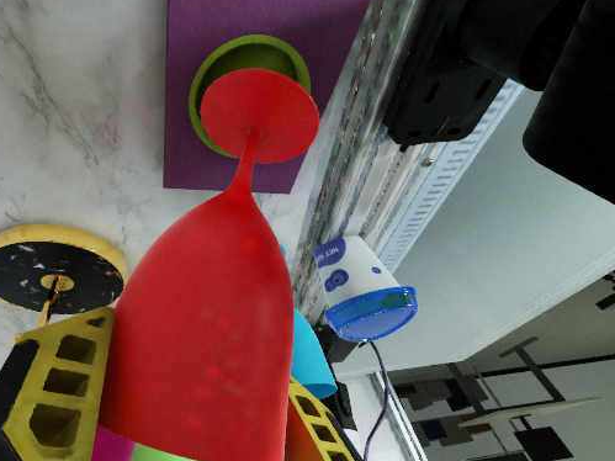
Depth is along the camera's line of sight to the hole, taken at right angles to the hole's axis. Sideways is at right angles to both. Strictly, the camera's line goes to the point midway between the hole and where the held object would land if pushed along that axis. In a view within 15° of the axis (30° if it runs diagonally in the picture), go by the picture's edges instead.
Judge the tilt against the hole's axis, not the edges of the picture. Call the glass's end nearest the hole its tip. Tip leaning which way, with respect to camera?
Toward the camera.
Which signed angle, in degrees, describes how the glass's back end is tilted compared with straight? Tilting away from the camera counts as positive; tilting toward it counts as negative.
+7°
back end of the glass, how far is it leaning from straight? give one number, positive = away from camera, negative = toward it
+7°
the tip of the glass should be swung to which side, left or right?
left
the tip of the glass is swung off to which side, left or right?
right
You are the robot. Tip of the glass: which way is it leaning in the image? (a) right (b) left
a
